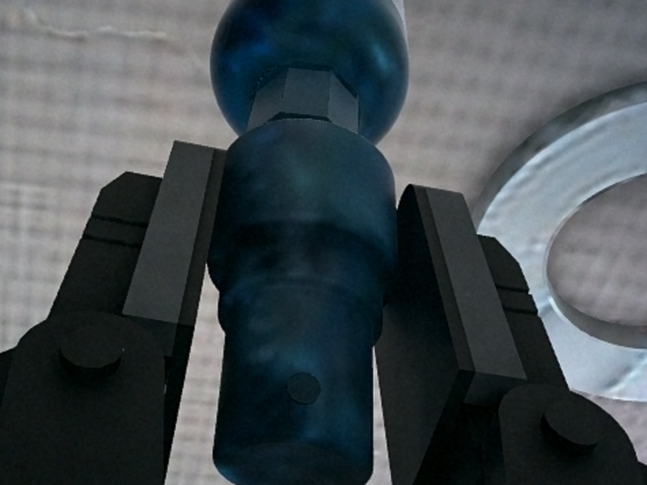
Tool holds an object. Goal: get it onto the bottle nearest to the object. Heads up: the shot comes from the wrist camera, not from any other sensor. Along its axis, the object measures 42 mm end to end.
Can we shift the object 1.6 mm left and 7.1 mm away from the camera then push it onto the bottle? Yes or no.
No. Tilt the object's tail end 15° toward the camera, pivoting on its leading end. Then make that move, and push it straight on.

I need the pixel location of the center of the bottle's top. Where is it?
[298, 165]

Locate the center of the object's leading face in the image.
[307, 179]

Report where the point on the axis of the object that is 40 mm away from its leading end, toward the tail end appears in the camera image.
[284, 453]

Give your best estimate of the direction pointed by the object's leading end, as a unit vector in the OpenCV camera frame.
[0.07, -0.73, 0.68]

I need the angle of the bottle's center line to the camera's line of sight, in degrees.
31°

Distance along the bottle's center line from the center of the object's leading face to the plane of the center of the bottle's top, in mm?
15.2 mm

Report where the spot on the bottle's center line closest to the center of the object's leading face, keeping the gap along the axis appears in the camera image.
[291, 219]

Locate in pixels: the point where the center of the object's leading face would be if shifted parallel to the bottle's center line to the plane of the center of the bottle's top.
[313, 127]
